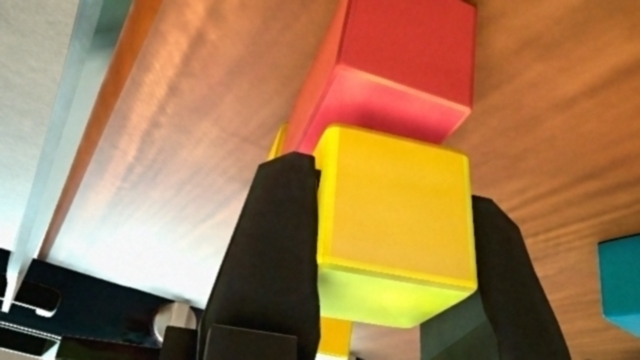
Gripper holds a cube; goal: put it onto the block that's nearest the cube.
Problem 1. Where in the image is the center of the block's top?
(353, 161)

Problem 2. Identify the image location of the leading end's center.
(375, 169)

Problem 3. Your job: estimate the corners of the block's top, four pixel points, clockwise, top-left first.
(335, 62), (478, 111), (365, 224), (268, 196)

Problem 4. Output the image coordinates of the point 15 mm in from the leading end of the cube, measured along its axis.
(373, 233)

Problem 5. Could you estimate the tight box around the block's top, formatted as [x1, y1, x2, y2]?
[268, 62, 478, 224]

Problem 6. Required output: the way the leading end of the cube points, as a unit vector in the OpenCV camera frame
[0.07, -0.86, 0.50]

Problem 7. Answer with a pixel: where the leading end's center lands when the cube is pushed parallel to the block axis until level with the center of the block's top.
(379, 143)

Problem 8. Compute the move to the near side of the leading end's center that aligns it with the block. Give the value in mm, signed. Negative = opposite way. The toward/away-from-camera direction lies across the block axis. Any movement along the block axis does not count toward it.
-9.4

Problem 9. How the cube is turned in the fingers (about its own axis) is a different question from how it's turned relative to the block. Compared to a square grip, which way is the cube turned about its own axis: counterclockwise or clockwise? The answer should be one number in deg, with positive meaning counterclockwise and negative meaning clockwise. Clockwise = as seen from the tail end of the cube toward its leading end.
1.3

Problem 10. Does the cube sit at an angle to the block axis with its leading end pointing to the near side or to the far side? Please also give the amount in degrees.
0.8° to the far side

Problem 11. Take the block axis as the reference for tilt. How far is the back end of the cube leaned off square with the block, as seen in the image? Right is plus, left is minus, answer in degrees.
5.8°

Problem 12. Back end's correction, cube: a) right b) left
b

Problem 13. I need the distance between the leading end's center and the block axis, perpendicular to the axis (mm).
10.7
